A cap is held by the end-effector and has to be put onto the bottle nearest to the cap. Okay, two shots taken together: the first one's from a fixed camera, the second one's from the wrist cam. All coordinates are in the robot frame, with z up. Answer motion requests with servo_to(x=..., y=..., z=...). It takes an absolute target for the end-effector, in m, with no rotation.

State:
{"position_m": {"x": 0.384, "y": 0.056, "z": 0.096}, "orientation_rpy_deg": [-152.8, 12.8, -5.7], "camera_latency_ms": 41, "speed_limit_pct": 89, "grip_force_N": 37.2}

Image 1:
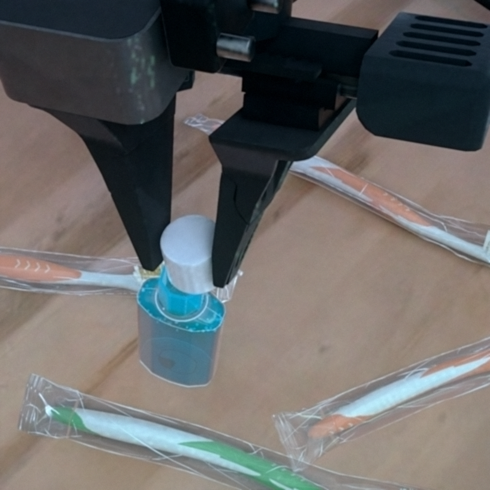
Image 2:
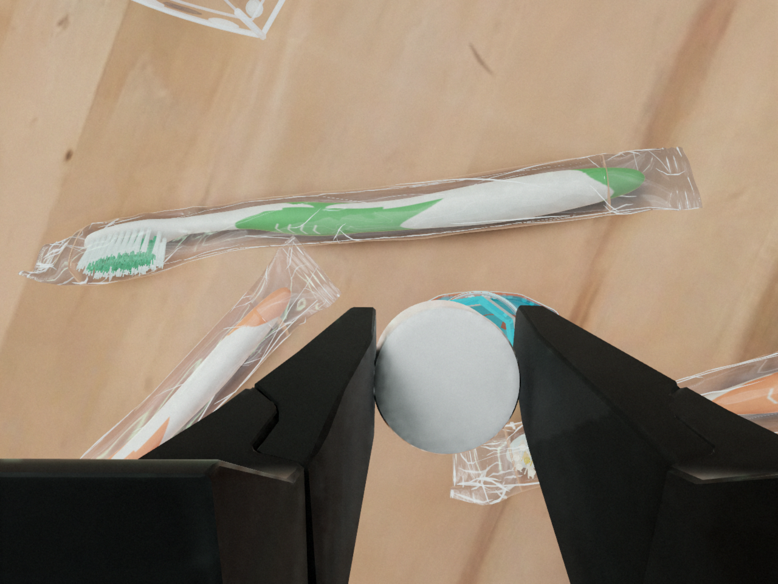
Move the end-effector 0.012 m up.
servo_to(x=0.384, y=0.056, z=0.108)
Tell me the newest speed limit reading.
89%
